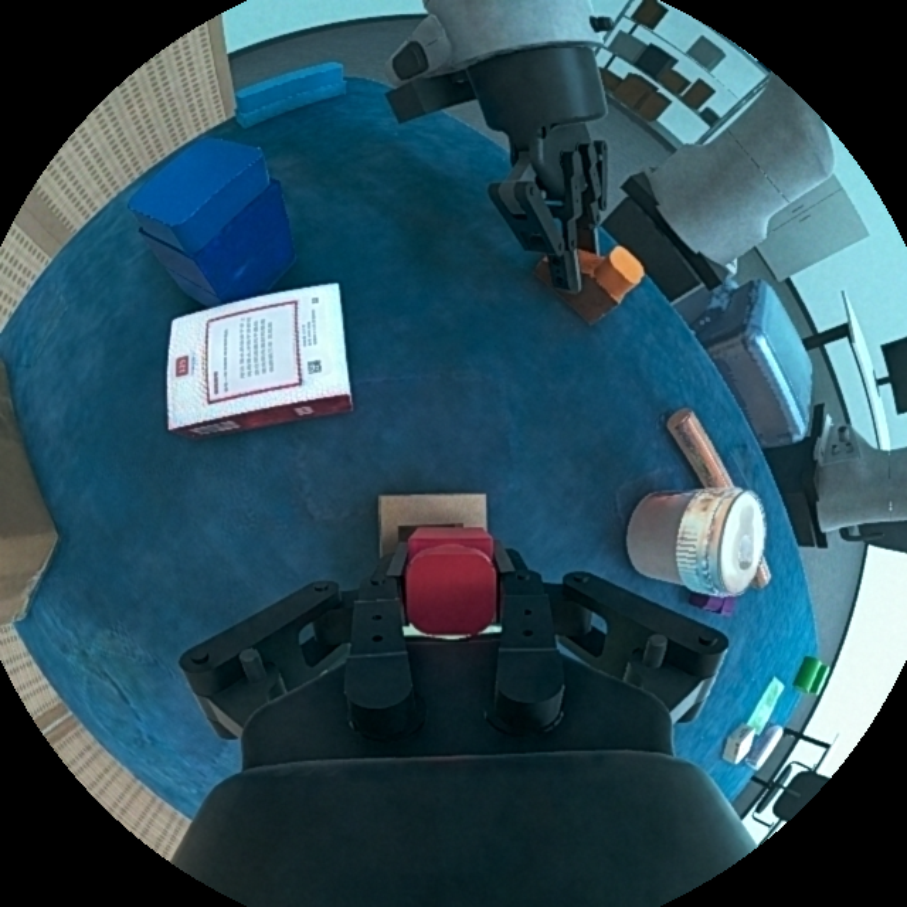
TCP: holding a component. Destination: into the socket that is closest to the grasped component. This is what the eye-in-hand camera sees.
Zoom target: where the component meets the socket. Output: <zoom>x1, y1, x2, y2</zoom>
<zoom>350, 410, 560, 620</zoom>
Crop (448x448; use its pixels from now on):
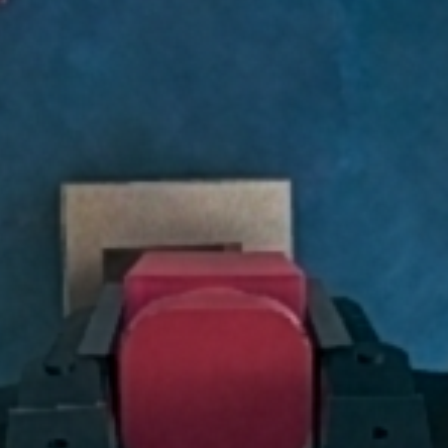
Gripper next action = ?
Swing the component's tail end 13 degrees right, pivoting on its leading end. Move the component 8.4 mm left and 0.8 mm up in the image. Then push it straight in.
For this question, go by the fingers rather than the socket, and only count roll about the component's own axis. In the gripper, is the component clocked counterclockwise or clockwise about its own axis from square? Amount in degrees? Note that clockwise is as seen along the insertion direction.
clockwise, 2 degrees
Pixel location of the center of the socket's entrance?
(175, 315)
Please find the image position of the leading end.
(214, 320)
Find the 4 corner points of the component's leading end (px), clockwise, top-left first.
(143, 251), (284, 251), (284, 385), (145, 386)
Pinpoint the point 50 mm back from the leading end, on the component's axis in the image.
(215, 382)
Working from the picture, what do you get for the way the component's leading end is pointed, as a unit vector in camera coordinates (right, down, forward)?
[-0.01, 0.11, 0.99]
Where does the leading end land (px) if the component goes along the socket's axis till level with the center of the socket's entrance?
(211, 317)
